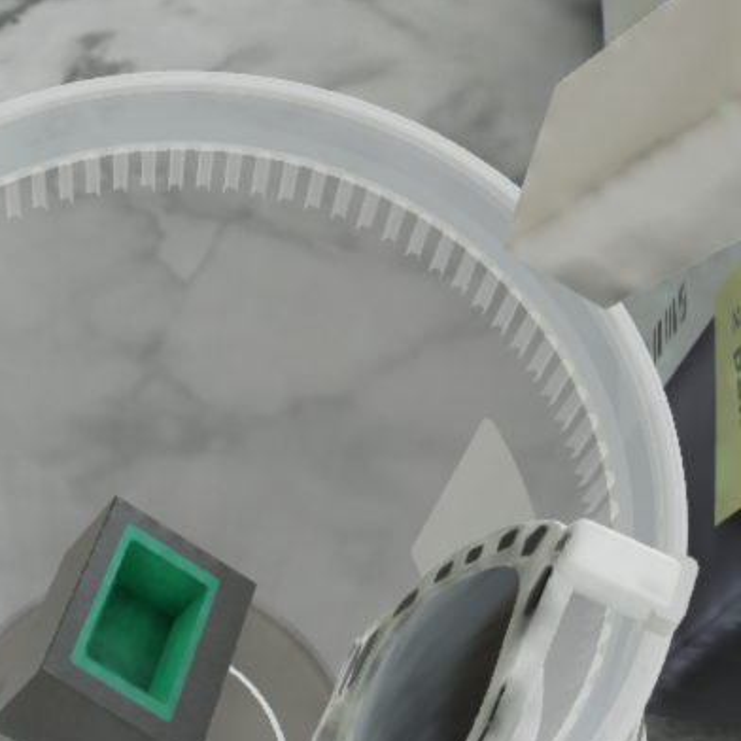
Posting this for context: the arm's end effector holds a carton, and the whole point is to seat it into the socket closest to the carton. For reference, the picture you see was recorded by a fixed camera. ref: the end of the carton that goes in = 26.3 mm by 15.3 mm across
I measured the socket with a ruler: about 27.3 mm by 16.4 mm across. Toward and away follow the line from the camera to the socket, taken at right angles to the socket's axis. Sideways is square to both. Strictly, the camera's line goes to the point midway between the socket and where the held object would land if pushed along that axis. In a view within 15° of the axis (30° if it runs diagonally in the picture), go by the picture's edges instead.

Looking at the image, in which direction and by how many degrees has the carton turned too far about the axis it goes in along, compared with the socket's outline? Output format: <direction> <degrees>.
counterclockwise 5
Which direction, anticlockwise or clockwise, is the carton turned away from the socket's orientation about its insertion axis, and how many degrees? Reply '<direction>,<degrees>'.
anticlockwise,5
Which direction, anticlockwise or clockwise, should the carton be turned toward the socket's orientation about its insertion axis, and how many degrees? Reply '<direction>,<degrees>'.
clockwise,5
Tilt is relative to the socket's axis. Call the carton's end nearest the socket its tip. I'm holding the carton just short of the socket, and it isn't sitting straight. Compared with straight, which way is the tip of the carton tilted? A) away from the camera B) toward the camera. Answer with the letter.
A
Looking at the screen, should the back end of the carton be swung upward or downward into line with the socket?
upward
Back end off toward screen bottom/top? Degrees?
Toward screen bottom, 9°
